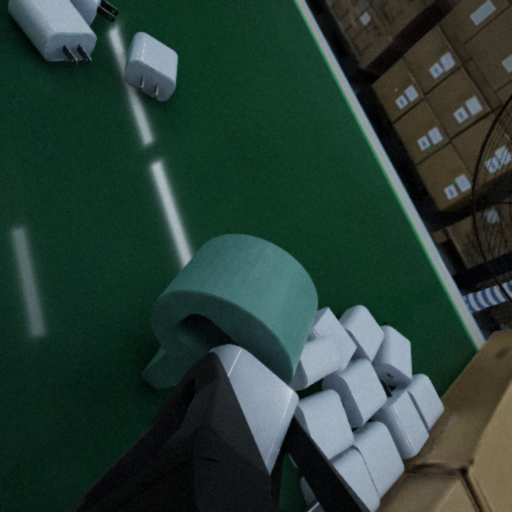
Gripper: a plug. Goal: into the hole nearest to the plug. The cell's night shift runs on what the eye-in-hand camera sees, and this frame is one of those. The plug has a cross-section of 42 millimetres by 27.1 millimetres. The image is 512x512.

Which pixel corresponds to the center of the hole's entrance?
(217, 350)
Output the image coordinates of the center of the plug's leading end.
(254, 373)
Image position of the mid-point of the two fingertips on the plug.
(241, 391)
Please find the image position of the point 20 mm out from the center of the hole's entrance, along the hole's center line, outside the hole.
(196, 387)
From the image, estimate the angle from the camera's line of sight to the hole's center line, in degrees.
60°
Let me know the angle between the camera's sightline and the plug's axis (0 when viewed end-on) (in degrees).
68°
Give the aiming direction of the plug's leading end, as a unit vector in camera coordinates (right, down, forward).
[0.42, -0.67, 0.61]
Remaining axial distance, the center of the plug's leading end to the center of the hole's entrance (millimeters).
4.0 mm
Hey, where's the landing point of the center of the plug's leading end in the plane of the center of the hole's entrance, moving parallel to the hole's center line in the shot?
(257, 366)
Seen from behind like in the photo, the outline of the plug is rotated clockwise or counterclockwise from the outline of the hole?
clockwise
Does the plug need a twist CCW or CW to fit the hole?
It needs a 3° twist CCW.
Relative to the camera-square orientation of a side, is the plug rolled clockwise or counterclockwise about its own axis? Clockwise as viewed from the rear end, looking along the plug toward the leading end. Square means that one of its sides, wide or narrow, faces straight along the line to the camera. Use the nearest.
clockwise
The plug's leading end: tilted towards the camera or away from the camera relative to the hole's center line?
towards
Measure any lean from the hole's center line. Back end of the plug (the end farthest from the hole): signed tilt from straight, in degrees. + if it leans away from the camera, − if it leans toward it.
8°
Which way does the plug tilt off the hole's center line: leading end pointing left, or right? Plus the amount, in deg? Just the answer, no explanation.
right, 1°
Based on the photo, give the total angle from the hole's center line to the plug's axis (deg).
8°
